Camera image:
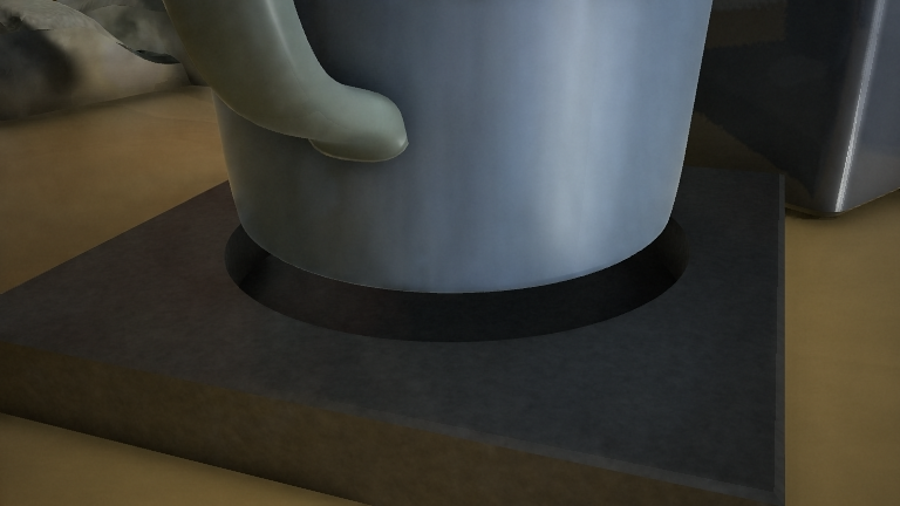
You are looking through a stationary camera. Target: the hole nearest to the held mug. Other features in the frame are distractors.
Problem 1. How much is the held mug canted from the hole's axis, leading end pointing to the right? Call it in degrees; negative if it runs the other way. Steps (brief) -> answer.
Leading end at [454, 194]
30 mm back along its center line: [452, 29]
If it were straight, that would be at [451, 27]
The difference has a component of 1.3 px to the right
At about 5.89 px/mm, that's 1.3 / 5.89 = 0.2 mm
Its top leans asin(0.2 / 30) = 0° that way
Answer: 0

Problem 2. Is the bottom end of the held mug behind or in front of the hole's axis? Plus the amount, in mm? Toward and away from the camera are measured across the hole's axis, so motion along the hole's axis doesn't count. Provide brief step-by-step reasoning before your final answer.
Leading end at [454, 194], hole at [456, 231]
Gap along the axis ≈ 7.7 mm
Pushed straight in, it lands at [454, 232]
Its miss has a component of 1.0 px toward the viewer
Scale that way ≈ 1.95 px/mm
Offset = 1.0 / 1.95 = 0.5 mm
Answer: 0.5 mm in front

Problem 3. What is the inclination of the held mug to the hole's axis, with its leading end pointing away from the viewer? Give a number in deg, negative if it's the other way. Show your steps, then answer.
If it were straight, the held mug would be seen about 71° from end-on
It's seen about 68° from end-on
Its top leans 71 - 68 = 3° toward the viewer, so its leading end points away from the viewer
Answer: 3

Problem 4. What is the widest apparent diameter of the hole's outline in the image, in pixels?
463

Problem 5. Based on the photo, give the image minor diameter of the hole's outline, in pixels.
175

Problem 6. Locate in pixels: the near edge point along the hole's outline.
[458, 343]

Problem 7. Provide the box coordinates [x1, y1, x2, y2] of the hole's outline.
[225, 165, 688, 341]

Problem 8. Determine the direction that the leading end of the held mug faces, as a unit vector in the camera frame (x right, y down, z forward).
[0.01, 0.90, 0.44]
